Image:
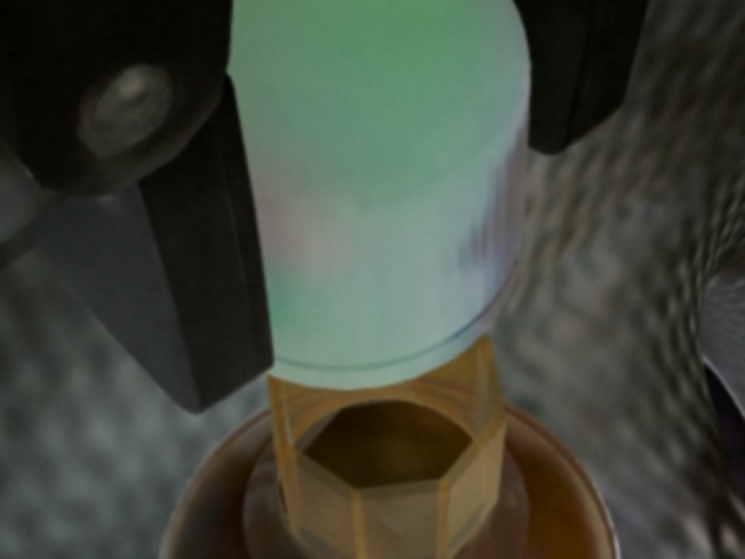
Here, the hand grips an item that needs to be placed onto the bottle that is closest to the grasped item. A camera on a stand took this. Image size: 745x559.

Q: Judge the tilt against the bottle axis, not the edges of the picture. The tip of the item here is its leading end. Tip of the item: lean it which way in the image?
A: Left

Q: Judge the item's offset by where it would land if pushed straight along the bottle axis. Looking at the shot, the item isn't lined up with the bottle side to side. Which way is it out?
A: Left

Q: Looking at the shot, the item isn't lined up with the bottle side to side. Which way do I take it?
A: Right

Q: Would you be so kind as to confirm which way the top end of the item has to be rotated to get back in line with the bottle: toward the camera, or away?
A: Toward
